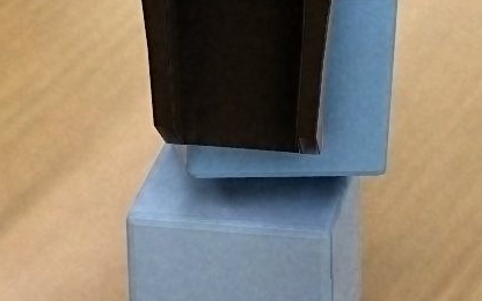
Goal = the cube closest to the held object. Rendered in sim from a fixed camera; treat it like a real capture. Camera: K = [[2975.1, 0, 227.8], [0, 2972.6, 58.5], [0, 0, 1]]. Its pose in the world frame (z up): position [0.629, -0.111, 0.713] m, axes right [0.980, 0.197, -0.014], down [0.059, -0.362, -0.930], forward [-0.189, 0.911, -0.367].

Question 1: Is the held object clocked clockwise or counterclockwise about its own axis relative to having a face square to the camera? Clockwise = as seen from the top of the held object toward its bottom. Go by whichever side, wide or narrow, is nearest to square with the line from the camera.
Counterclockwise
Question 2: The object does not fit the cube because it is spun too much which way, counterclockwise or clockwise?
counterclockwise
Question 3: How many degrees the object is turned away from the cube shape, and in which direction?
21° counterclockwise
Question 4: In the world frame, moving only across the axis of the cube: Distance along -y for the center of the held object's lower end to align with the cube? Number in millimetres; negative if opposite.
+6.1
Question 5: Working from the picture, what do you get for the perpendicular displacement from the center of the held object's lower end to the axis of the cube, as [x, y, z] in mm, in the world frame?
[-2.3, -6.1, 0.0]
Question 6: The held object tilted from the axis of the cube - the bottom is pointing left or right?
Left
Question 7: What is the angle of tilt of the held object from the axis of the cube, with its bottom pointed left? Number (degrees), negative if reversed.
+4
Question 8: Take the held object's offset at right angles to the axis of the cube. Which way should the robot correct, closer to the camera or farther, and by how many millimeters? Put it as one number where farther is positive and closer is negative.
-5.5 mm
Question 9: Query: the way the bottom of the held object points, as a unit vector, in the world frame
[-0.05, -0.06, -1.00]
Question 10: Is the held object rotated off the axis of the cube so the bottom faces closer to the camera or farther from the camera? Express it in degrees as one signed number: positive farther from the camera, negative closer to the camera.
-3
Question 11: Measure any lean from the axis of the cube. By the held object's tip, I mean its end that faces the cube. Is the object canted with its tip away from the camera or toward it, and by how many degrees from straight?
Tip toward the camera, 3°
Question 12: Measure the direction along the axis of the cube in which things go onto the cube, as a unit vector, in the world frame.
[0.00, 0.00, -1.00]
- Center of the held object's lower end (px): (269, 140)
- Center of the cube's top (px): (245, 177)
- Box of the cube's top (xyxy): [121, 131, 363, 228]
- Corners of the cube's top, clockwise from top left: (167, 131), (363, 143), (329, 228), (121, 213)
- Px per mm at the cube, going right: 7.1
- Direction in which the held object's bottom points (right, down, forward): [-0.05, 0.95, 0.32]
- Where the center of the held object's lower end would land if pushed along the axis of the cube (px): (269, 162)
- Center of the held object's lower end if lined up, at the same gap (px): (245, 155)
